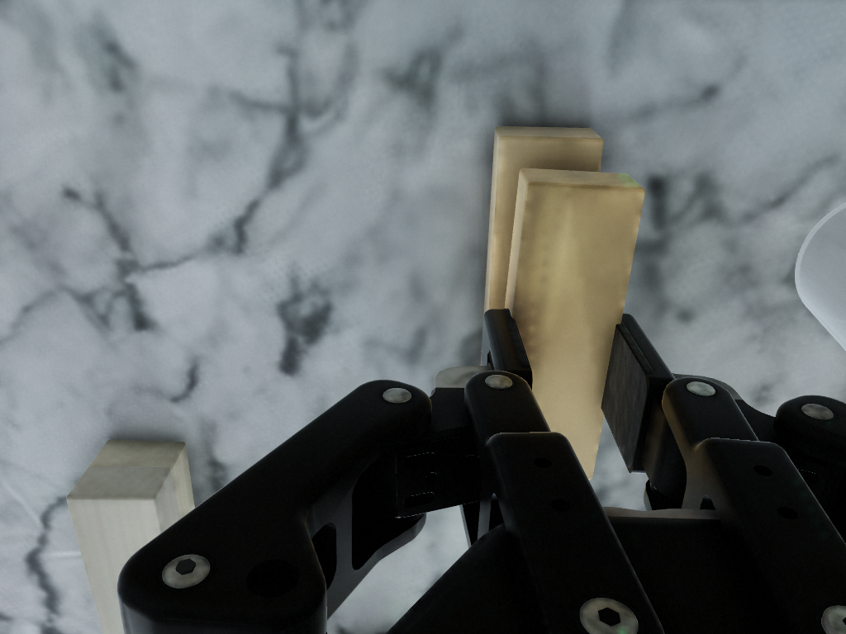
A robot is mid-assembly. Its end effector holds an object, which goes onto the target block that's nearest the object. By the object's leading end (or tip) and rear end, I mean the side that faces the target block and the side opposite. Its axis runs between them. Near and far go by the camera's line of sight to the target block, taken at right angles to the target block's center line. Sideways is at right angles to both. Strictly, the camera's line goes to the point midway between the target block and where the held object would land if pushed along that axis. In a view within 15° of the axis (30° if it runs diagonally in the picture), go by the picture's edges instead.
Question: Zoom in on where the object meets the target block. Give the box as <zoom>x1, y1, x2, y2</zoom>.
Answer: <zoom>260, 0, 770, 510</zoom>
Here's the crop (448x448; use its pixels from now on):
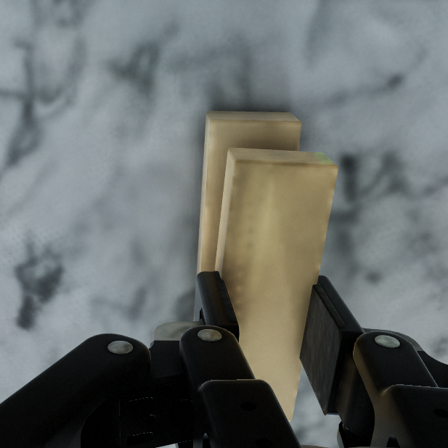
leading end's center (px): (257,280)
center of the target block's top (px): (244,249)
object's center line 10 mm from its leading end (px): (263,296)
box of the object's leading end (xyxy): [201, 146, 323, 393]
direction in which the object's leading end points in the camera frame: [0.01, -0.41, 0.91]
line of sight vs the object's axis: 26°
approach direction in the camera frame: [0.01, -0.42, 0.91]
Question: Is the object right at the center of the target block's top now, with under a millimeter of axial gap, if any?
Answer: no
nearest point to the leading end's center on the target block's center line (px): (250,263)
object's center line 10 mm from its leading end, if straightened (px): (262,296)
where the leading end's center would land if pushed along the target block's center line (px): (251,265)
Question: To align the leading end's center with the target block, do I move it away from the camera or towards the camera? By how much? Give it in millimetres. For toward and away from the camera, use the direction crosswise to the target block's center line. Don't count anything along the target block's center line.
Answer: 6 mm towards
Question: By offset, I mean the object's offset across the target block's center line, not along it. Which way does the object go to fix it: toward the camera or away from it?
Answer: Toward the camera, 6 mm.
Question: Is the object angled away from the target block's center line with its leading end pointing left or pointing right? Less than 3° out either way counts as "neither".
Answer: neither
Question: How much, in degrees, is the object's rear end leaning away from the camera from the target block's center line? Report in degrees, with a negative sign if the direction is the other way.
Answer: -1
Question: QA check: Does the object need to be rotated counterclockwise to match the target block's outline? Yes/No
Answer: Yes
